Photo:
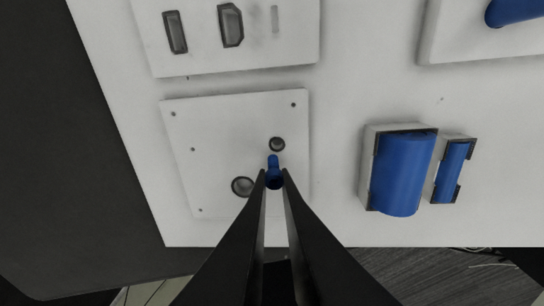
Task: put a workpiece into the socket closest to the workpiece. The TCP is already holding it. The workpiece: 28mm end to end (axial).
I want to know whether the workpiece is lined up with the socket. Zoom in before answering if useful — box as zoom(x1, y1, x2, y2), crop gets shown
zoom(210, 120, 310, 220)
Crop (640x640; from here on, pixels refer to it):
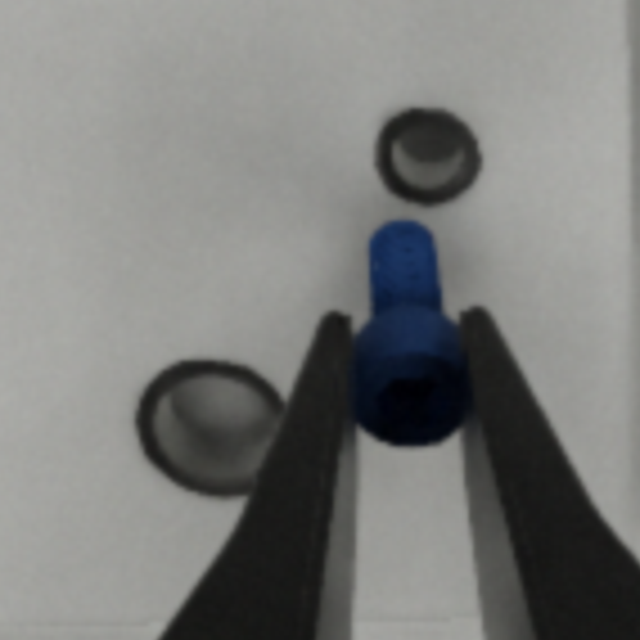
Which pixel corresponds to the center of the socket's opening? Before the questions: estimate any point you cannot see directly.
(427, 157)
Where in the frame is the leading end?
(402, 245)
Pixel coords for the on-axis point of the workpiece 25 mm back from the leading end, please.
(406, 377)
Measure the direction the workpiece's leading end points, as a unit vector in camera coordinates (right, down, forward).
[-0.01, -0.52, 0.85]
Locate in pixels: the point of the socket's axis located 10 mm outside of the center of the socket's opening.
(422, 187)
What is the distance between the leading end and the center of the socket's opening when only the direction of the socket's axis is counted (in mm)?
4.7 mm
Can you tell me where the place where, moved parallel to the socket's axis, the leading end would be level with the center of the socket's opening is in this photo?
(404, 230)
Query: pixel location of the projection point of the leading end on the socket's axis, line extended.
(425, 171)
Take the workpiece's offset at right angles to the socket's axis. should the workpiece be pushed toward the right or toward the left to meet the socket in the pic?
toward the right
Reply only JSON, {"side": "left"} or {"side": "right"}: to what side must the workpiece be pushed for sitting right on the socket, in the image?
{"side": "right"}
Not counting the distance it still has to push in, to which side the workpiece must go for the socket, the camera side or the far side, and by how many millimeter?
To the camera side, 10.0 mm.
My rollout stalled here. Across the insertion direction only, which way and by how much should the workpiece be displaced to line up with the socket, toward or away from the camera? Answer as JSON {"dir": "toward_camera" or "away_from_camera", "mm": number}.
{"dir": "toward_camera", "mm": 10.0}
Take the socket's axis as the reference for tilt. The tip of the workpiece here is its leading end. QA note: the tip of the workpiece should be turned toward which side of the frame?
Right
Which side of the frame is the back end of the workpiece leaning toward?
Right
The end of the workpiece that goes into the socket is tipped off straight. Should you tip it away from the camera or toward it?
away
